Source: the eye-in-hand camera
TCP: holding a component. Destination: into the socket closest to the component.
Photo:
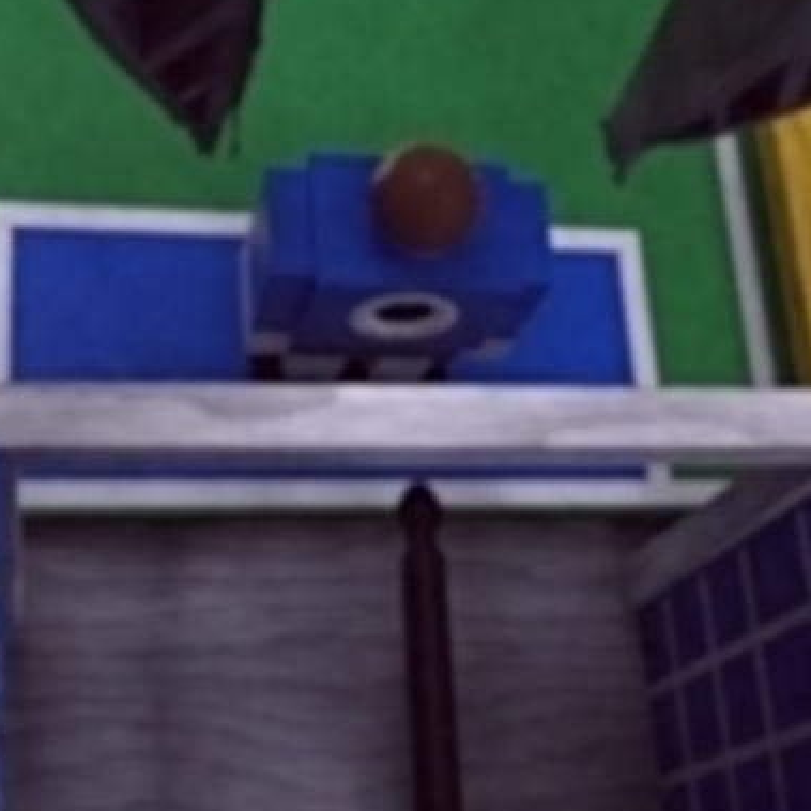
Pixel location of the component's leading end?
[417, 484]
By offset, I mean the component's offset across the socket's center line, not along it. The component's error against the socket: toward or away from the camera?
Away
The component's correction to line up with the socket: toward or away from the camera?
Toward
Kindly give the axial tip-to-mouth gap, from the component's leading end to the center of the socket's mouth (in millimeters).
19.2
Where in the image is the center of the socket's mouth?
[403, 317]
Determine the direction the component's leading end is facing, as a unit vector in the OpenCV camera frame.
[-0.07, -0.93, 0.35]
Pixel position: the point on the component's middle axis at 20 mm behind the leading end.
[429, 666]
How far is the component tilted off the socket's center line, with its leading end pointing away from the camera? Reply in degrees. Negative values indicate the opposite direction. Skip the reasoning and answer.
1
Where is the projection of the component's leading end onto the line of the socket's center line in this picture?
[416, 480]
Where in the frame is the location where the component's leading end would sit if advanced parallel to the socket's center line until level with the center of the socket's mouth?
[404, 322]
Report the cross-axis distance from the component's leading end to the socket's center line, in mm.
1.5
